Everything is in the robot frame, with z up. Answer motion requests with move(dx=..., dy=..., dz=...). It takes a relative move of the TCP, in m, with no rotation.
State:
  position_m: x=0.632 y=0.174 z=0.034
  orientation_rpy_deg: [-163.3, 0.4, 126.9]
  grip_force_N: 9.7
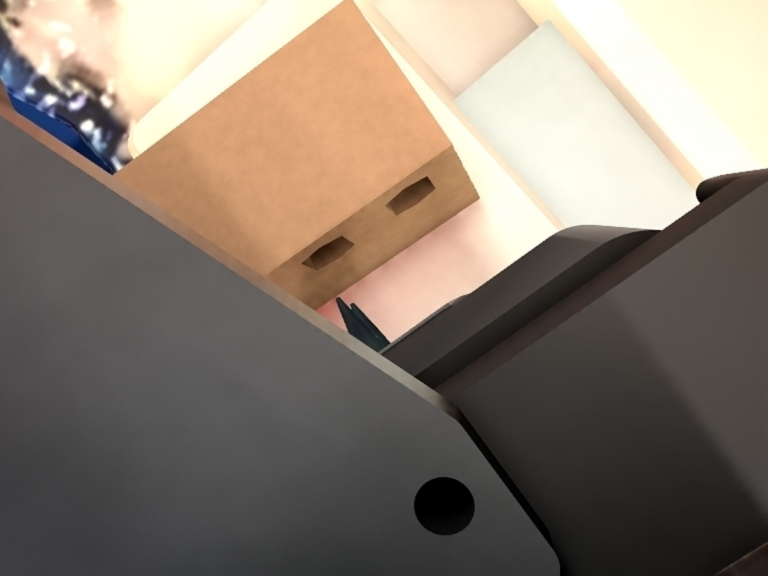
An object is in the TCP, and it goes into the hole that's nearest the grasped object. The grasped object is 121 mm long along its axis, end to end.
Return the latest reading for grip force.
9.7 N

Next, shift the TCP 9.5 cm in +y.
move(dx=0.000, dy=0.095, dz=0.000)
